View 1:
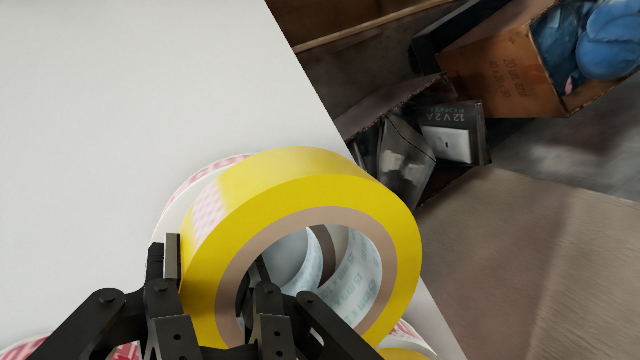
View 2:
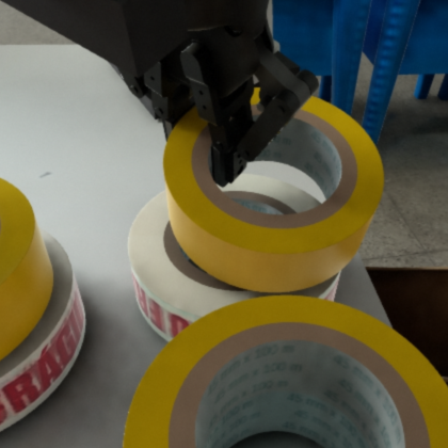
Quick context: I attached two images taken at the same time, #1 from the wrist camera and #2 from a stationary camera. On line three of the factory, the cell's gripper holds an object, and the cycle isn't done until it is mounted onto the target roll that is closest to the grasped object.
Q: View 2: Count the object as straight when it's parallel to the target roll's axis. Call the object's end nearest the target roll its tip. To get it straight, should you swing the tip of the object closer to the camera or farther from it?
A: closer
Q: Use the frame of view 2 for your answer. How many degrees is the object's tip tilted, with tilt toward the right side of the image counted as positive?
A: -2°
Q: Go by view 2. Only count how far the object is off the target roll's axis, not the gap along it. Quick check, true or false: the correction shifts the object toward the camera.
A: True
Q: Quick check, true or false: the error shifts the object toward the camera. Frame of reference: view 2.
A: False
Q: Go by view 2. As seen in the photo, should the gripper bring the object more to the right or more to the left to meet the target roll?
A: It should bring it more to the left.
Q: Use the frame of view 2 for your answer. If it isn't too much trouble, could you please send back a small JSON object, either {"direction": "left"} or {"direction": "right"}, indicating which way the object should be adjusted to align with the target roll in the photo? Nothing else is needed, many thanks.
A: {"direction": "left"}
